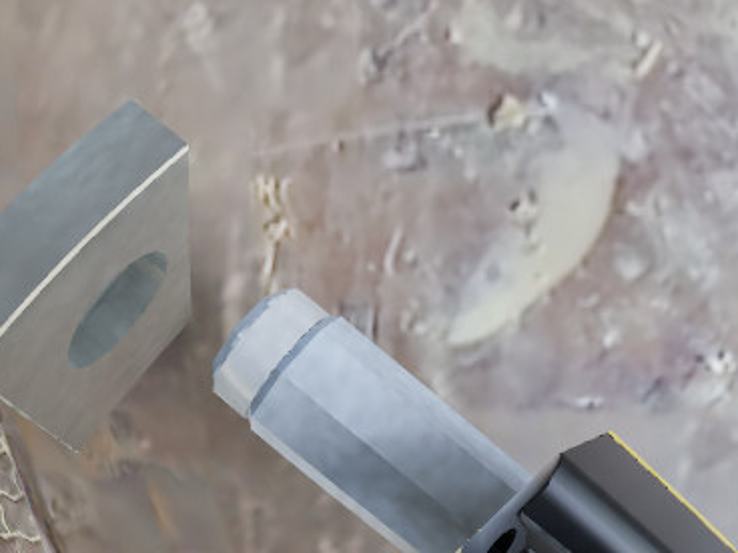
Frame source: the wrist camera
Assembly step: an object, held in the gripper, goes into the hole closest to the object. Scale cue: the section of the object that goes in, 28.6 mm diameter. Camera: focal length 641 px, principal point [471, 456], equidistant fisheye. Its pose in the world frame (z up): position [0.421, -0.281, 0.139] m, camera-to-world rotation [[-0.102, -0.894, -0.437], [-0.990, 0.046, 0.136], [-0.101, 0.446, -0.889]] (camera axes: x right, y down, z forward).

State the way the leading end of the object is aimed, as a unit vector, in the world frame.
[0.71, 0.70, -0.06]
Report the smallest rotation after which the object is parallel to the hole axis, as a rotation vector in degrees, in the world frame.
[2, -2, -2]
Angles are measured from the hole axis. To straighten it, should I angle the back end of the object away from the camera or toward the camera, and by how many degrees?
Away from the camera, 4 degrees
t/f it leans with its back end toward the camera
true
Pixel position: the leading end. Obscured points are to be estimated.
[247, 332]
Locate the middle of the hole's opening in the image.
[118, 310]
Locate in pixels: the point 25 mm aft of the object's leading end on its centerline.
[333, 405]
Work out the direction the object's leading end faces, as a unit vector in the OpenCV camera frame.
[-0.76, -0.63, -0.17]
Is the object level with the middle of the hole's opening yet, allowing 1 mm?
no
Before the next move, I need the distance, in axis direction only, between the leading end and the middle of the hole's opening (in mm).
27.0
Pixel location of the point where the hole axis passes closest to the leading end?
[205, 385]
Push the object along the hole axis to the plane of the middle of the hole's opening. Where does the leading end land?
[159, 258]
